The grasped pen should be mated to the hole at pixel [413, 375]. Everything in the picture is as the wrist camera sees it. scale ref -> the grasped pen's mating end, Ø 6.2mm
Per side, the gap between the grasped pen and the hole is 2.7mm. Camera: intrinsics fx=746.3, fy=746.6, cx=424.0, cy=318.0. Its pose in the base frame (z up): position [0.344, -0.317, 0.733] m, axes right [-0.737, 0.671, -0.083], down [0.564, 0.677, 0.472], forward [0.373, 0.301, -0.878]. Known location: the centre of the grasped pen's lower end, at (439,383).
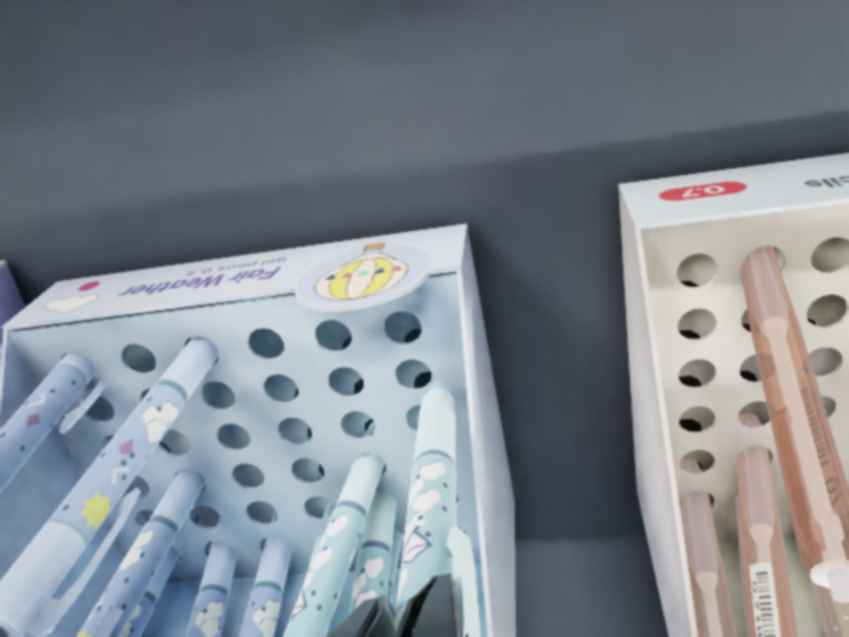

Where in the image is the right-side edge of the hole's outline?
(431,377)
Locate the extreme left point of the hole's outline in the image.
(394,372)
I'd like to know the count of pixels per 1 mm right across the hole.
3.2
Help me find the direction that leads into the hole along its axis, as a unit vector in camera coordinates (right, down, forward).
[0.08, -0.47, 0.88]
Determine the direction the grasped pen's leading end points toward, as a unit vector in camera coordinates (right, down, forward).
[0.04, -0.34, 0.94]
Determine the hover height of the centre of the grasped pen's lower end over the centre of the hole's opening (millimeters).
3 mm
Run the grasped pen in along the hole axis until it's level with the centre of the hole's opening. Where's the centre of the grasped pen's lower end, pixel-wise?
(439,377)
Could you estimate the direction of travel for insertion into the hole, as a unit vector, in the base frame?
[0.00, 0.00, -1.00]
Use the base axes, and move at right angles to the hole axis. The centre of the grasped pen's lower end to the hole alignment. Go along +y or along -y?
-y
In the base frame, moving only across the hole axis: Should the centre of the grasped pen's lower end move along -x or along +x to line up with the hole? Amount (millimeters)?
+x, 6 mm
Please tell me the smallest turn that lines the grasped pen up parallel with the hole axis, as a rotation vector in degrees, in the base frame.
[-5, 8, 0]
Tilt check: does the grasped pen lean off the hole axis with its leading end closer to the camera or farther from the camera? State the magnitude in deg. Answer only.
Farther, 9°
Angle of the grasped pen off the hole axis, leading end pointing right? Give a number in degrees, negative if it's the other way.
-1
